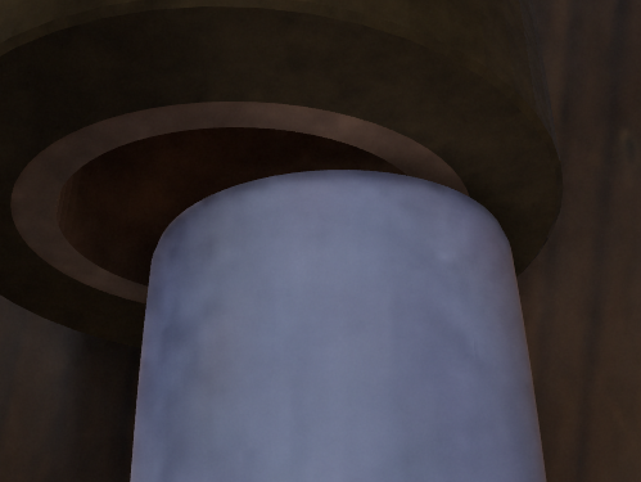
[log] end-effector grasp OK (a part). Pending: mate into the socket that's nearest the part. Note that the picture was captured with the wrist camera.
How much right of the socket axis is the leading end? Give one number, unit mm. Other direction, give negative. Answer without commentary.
9
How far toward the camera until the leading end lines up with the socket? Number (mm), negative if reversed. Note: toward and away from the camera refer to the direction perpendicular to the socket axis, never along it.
3
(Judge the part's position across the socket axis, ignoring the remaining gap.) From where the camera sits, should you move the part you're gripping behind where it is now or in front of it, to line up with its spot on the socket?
In front
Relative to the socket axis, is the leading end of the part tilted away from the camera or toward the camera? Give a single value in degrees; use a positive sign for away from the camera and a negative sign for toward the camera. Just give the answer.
1
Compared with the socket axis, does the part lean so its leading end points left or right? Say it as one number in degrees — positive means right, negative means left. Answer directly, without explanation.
-1
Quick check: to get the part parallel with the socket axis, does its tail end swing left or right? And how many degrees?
left, 1 degree
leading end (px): (332, 253)
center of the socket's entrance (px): (245, 223)
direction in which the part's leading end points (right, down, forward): [-0.05, -0.78, 0.63]
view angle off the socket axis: 58 degrees
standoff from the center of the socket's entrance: 1 mm
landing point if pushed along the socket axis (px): (332, 240)
